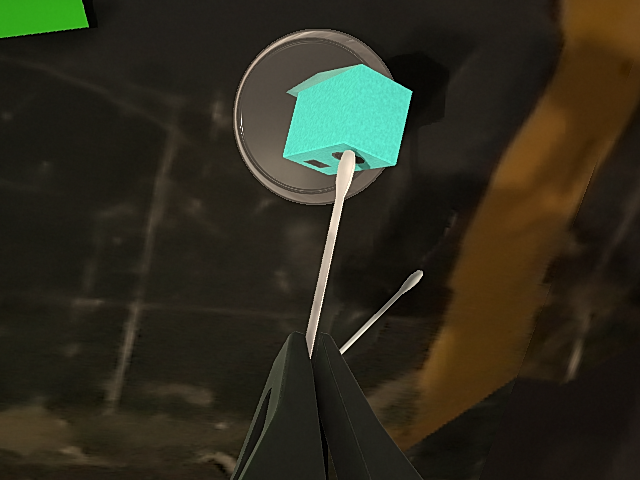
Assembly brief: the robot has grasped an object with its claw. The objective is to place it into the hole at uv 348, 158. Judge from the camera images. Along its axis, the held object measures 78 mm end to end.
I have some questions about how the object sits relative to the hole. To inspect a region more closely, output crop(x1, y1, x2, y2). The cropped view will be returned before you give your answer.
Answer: crop(280, 120, 410, 250)
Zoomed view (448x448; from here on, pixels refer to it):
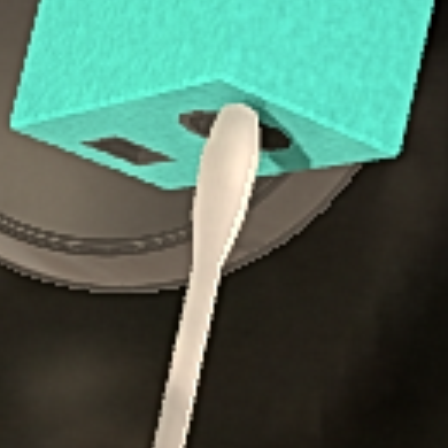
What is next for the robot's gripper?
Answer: Tilt the object's tail end 16° away from the camera, pivoting on its leading end. Shift the object 0.95 cm away from the camera. Then push it straight in.
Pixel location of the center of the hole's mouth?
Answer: x=234, y=131
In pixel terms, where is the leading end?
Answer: x=241, y=103
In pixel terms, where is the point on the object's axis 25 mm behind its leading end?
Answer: x=186, y=366
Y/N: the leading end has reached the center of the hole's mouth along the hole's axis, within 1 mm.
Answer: yes
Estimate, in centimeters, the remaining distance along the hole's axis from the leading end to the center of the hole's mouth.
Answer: 0.01 cm
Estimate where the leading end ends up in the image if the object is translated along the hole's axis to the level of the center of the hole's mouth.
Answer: x=242, y=102
